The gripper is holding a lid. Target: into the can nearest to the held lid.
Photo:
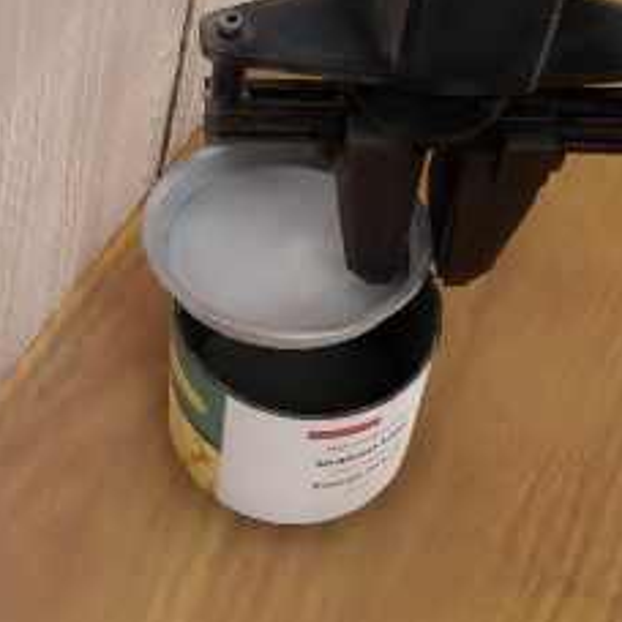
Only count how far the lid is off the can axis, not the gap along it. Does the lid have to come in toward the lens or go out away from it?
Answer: in
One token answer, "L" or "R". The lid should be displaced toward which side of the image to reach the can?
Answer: R
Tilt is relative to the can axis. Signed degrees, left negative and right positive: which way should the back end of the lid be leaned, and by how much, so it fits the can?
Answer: +2.1°
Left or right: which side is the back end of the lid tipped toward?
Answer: Left
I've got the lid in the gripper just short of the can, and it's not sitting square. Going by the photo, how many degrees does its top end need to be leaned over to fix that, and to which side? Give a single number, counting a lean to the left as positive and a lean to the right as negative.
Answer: -2.1°
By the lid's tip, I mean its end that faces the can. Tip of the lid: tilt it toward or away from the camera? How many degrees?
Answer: Away, 8.2°
